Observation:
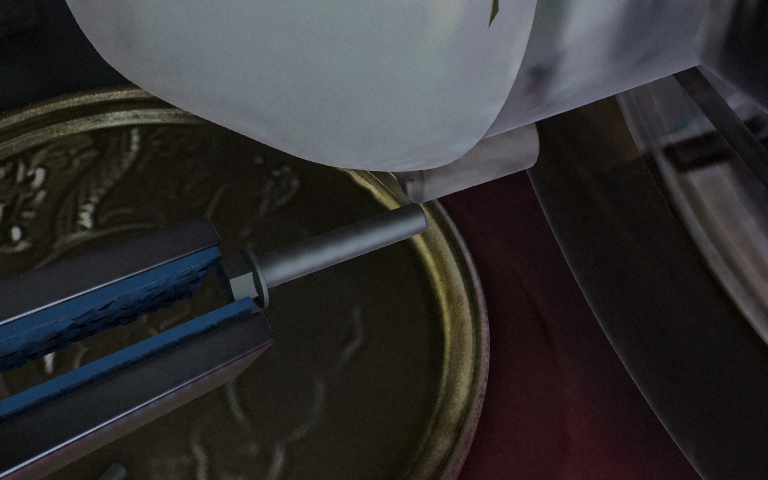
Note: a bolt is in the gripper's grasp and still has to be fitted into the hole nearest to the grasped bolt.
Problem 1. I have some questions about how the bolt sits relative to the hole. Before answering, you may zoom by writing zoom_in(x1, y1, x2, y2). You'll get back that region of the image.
zoom_in(270, 120, 490, 340)
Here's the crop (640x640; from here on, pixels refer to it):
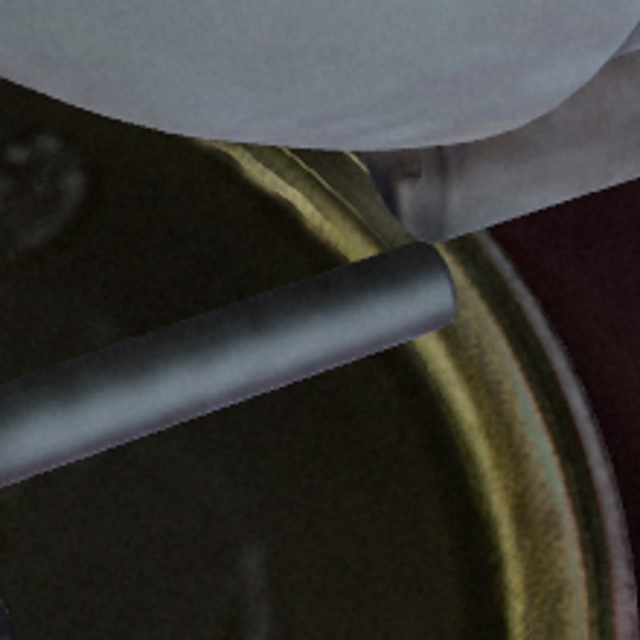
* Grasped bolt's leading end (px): (438, 281)
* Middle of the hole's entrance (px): (394, 137)
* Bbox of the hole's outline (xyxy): [372, 90, 418, 183]
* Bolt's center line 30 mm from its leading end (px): (16, 430)
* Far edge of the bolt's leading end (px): (421, 285)
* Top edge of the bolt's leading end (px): (424, 237)
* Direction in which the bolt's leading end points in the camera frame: [0.88, -0.31, 0.36]
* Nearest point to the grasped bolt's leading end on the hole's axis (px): (369, 145)
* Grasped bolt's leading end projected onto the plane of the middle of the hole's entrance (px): (464, 272)
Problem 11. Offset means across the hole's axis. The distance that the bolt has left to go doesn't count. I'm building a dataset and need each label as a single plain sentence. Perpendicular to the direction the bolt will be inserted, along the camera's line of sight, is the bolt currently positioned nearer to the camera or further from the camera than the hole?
It is positioned nearer to the camera.
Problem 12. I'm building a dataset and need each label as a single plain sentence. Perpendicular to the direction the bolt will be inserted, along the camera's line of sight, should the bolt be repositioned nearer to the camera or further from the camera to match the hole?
It should be repositioned further from the camera.
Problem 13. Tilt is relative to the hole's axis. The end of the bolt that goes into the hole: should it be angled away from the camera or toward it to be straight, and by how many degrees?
Toward the camera, 2°
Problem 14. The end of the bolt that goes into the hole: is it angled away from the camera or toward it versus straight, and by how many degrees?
Away from the camera, 2°
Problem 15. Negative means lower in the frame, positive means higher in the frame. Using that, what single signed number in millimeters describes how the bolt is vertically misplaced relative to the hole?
-10 mm
